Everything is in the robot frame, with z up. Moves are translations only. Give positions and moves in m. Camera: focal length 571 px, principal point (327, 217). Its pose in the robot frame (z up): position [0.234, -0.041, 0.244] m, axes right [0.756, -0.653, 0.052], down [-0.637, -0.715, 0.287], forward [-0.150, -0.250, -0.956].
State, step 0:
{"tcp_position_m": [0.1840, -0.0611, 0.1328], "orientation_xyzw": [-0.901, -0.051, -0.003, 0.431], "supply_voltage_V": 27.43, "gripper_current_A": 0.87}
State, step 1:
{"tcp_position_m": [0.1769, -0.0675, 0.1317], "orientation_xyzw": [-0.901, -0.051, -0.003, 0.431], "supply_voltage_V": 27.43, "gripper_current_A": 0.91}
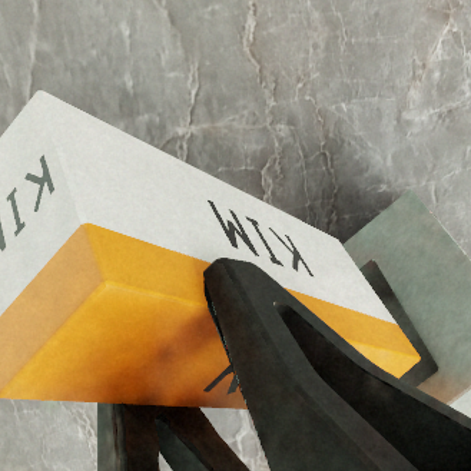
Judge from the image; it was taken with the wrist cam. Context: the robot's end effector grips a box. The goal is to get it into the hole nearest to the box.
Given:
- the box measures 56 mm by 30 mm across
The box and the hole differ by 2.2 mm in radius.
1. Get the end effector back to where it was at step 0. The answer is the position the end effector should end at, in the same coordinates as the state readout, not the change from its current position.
[0.1840, -0.0611, 0.1328]

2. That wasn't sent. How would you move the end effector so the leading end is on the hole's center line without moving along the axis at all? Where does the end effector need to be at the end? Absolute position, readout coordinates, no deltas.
[0.1773, -0.0675, 0.1317]
